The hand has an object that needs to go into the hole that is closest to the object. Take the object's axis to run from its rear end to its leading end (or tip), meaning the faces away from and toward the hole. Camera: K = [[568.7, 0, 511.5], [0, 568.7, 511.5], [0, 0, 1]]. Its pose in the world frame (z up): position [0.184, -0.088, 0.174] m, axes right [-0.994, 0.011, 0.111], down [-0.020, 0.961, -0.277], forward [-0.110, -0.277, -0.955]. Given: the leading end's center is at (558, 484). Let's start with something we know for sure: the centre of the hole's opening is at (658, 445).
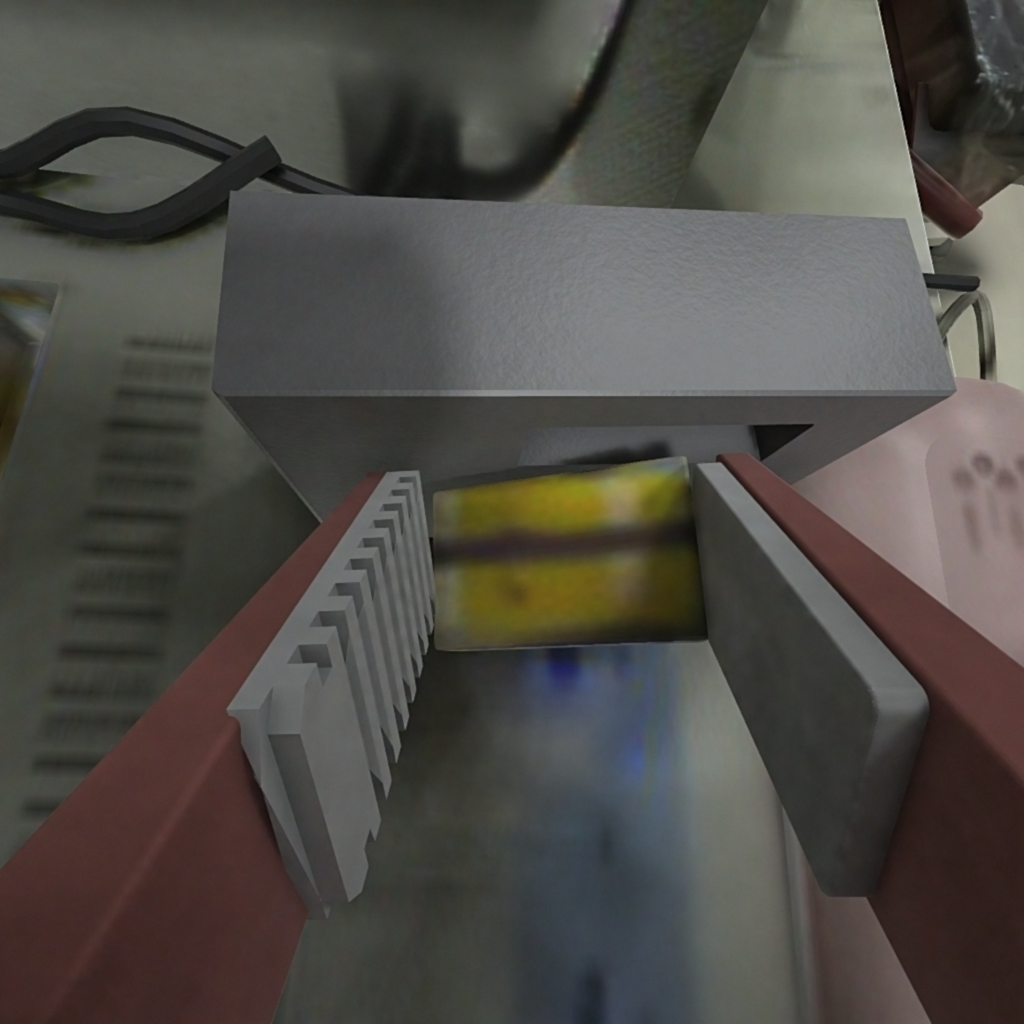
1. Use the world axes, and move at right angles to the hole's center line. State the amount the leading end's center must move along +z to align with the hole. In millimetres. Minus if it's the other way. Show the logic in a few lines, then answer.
Move right ≈ 14.4 mm, along [-0.95, -0.04, 0.31]
Move farther from the camera ≈ 1.2 mm, along [-0.30, -0.01, -0.95]
z: 14.4 × 0.31 + 1.2 × -0.95 = 3.3 mm
Final answer: 3.3

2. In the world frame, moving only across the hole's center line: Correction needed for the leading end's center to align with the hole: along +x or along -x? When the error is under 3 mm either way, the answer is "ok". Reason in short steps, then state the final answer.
Move right ≈ 14.4 mm, along [-0.95, -0.04, 0.31]
Move farther from the camera ≈ 1.2 mm, along [-0.30, -0.01, -0.95]
x: 14.4 × -0.95 + 1.2 × -0.3 = -14.0 mm
Final answer: -x

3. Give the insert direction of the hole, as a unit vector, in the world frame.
[0.05, -1.00, 0.00]

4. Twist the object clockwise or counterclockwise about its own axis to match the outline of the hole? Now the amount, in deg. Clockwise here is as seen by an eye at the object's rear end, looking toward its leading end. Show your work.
Across its leading end, its midline runs from (443, 500) to (685, 466)
Matched to the hole, that would run from (434, 486) to (676, 482)
So it's rolled about 22° counterclockwise
Final answer: 22° clockwise

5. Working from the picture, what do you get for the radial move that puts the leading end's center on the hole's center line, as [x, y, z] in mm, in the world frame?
[-14.1, -0.7, 3.2]

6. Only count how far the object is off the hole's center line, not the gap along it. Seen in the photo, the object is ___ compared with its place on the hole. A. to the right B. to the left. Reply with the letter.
B

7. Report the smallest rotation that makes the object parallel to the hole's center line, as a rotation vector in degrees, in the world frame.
[1, 0, 0]

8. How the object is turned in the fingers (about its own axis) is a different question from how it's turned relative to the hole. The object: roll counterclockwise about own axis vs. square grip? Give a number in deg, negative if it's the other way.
12
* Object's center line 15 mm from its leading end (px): (567, 590)
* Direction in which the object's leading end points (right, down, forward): [-0.06, -0.96, 0.26]
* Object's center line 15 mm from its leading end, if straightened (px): (567, 590)
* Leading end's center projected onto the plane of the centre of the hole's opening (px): (556, 455)
